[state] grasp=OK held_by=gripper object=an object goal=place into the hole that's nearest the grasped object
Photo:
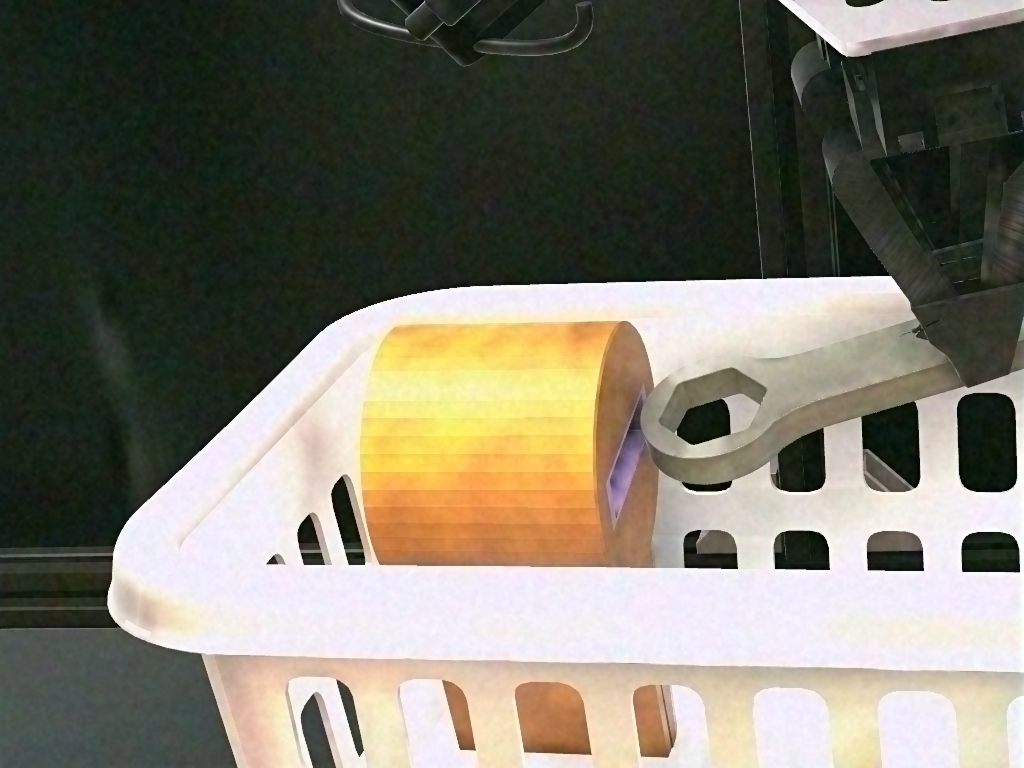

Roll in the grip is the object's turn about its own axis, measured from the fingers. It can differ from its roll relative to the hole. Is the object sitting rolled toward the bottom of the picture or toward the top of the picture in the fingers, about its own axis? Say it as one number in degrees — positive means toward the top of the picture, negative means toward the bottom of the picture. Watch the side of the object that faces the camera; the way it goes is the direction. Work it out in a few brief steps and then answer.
Across its leading end, its midline runs from [640, 425] to [650, 453]
Square in the fingers, that would run from [639, 423] to [650, 455]
So it's rolled about 11° toward the bottom of the picture
Final answer: -11
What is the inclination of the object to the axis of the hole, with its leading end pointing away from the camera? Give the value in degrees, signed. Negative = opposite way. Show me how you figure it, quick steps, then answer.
If it were straight, the object would be seen about 77° from end-on
It's seen about 85° from end-on
Its rear end leans 85 - 77 = 8° further from the camera, so its leading end points nearer to the camera
Final answer: -8
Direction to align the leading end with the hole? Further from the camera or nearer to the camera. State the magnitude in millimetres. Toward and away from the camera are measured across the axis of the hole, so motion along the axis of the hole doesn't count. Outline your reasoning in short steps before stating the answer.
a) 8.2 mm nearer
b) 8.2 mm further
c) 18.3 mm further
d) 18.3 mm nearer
Leading end at [645, 439], hole at [629, 454]
Gap along the axis ≈ 2.1 mm
Pushed straight in, it lands at [637, 439]
Its miss has a component of 8.0 px further from the camera
Scale that way ≈ 0.97 px/mm
Offset = 8.0 / 0.97 = 8.2 mm
Final answer: a
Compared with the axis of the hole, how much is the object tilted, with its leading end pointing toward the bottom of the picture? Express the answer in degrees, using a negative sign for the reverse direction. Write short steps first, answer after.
Leading end at [645, 439]
50 mm back along its center line: [841, 382]
If it were straight, that would be at [847, 439]
The difference has a component of 57.3 px toward the top of the picture
At about 4.12 px/mm, that's 57.3 / 4.12 = 13.9 mm
Its rear end leans asin(13.9 / 50) = 16° that way, so its leading end points toward the bottom of the picture
Final answer: 16
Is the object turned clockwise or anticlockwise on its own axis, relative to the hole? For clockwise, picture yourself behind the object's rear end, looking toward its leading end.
Anticlockwise
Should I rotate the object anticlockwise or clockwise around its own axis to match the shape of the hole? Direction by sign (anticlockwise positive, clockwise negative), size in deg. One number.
-10
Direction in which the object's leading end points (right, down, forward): [-0.95, 0.28, 0.13]
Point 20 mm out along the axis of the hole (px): [709, 454]
